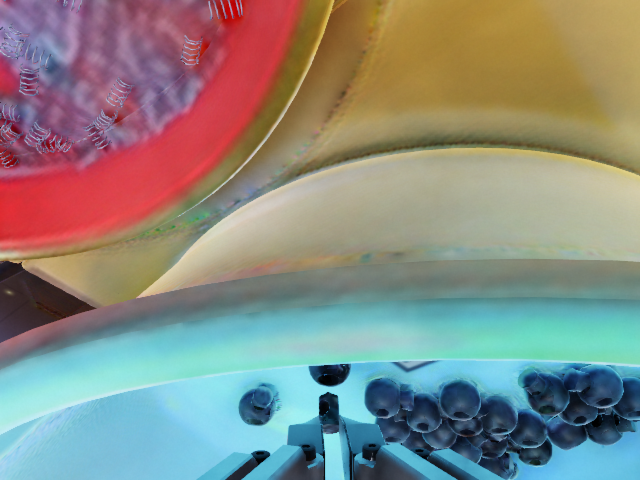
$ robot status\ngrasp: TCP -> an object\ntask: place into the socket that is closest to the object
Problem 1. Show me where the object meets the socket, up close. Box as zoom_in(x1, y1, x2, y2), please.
zoom_in(280, 370, 380, 470)
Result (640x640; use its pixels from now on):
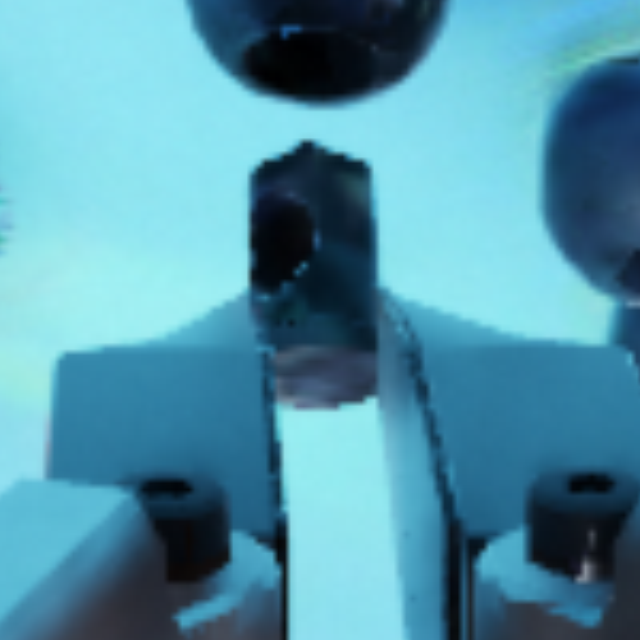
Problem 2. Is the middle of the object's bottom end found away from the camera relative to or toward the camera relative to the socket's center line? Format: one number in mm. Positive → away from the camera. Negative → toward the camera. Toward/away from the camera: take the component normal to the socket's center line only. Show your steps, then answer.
Leading end at (309, 149), socket at (312, 64)
Gap along the axis ≈ 3.2 mm
Pushed straight in, it lands at (312, 103)
Its miss has a component of 39.3 px away from the camera
Scale that way ≈ 7.5 px/mm
Offset = 39.3 / 7.5 = 5.2 mm
=> 5.2
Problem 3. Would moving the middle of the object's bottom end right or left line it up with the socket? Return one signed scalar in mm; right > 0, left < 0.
-0.2
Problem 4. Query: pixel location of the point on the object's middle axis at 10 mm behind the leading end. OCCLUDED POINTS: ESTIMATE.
(315, 296)
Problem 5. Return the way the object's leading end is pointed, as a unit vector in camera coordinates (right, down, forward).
[-0.02, -0.73, 0.68]
